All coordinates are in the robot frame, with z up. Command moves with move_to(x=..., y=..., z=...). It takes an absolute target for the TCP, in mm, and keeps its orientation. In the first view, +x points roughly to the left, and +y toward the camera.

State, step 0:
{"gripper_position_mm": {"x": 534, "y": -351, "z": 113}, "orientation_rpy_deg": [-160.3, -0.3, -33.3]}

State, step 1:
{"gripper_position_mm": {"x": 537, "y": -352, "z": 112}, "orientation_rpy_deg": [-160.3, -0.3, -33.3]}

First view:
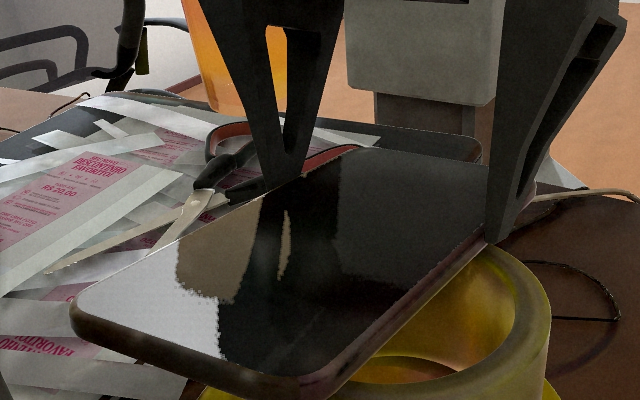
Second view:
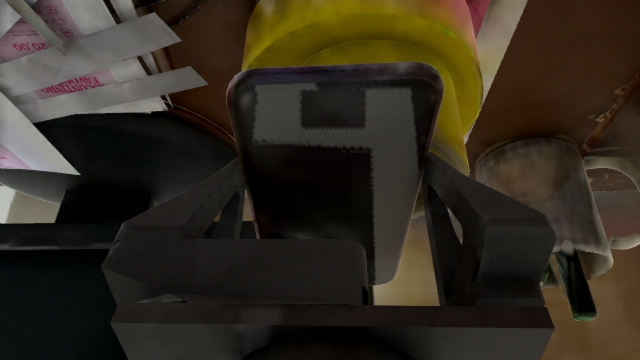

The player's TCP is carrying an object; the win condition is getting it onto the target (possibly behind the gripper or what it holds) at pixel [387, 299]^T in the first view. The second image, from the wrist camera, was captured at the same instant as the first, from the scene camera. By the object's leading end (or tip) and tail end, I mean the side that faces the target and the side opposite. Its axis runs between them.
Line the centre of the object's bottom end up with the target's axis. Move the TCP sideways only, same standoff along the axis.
move_to(x=525, y=-338, z=112)
